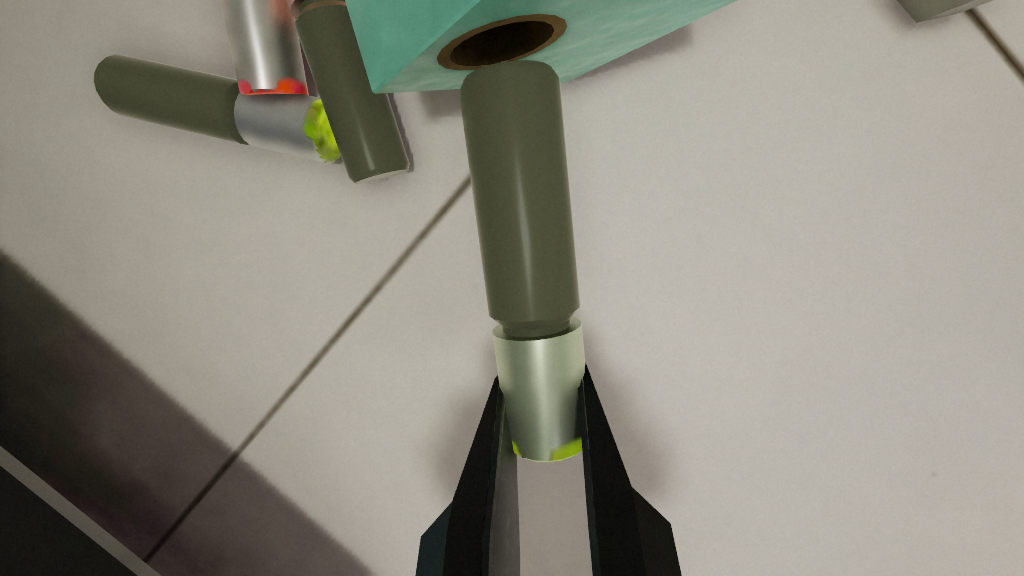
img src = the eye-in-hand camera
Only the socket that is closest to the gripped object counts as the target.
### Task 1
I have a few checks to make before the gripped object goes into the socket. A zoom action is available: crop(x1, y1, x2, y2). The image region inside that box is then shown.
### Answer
crop(200, 0, 680, 480)
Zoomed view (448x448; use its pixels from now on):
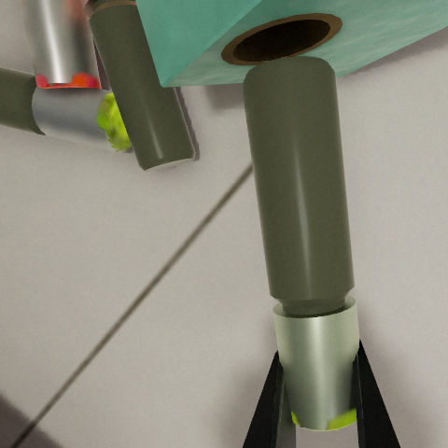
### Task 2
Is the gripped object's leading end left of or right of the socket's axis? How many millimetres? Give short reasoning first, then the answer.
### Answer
Leading end at x=287, y=72, socket at x=281, y=42
Gap along the axis ≈ 5.8 mm
Pushed straight in, it lands at x=280, y=42
Its miss has a component of 0.4 px left
Scale that way ≈ 4.88 px/mm
Offset = 0.4 / 4.88 = 0.1 mm
Answer: left, 0.1 mm
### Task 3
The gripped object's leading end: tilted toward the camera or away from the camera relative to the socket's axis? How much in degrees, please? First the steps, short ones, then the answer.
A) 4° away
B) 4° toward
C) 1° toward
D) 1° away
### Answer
If it were straight, the gripped object would be seen about 77° from end-on
It's seen about 73° from end-on
Its rear end leans 77 - 73 = 4° toward the camera, so its leading end points away from the camera
Answer: A
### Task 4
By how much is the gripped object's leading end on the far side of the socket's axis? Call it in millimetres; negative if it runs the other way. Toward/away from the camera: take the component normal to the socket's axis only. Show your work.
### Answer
Leading end at x=287, y=72, socket at x=281, y=42
Gap along the axis ≈ 5.8 mm
Pushed straight in, it lands at x=280, y=42
Its miss has a component of 0.4 px toward the camera
Scale that way ≈ 1.57 px/mm
Offset = 0.4 / 1.57 = 0.3 mm
Answer: -0.3
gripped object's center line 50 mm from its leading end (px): x=313, y=301
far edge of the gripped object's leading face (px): x=290, y=85
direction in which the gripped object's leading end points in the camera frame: [-0.12, -0.98, -0.18]
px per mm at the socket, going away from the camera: 1.6
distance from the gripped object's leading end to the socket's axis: 0.3 mm
